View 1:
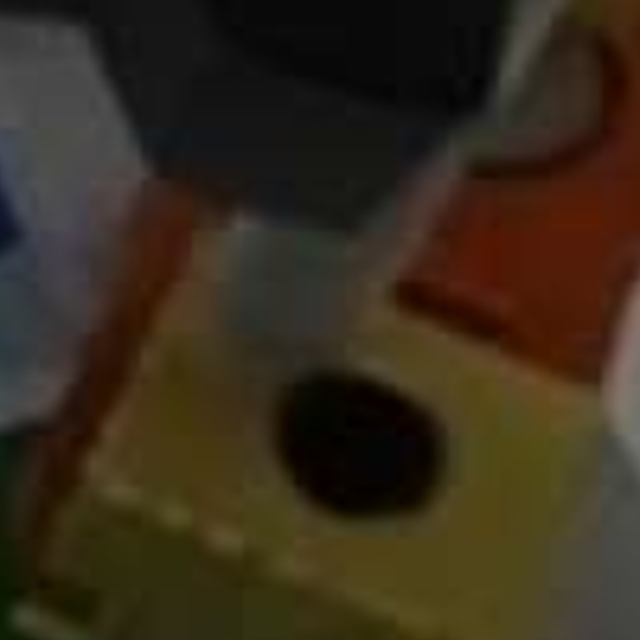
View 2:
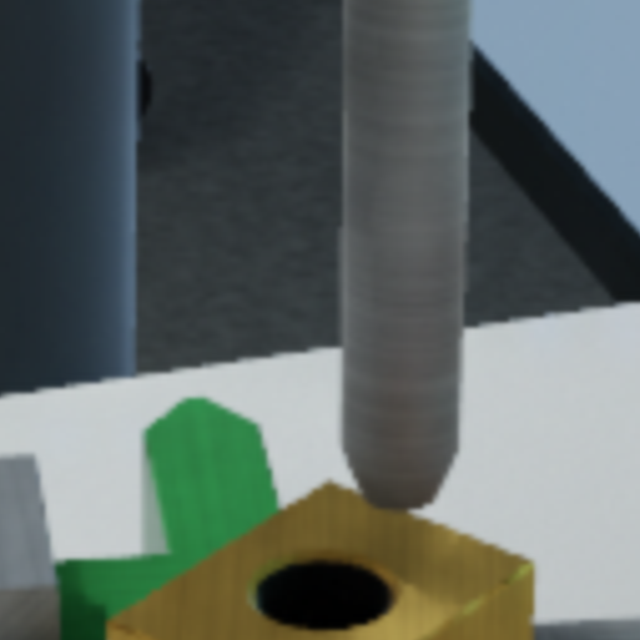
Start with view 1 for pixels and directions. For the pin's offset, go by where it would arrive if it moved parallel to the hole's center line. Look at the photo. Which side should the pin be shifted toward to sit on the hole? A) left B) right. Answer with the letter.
B
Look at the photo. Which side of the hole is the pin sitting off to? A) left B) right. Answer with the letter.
A
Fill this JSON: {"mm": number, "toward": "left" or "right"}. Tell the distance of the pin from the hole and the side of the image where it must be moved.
{"mm": 6.8, "toward": "right"}
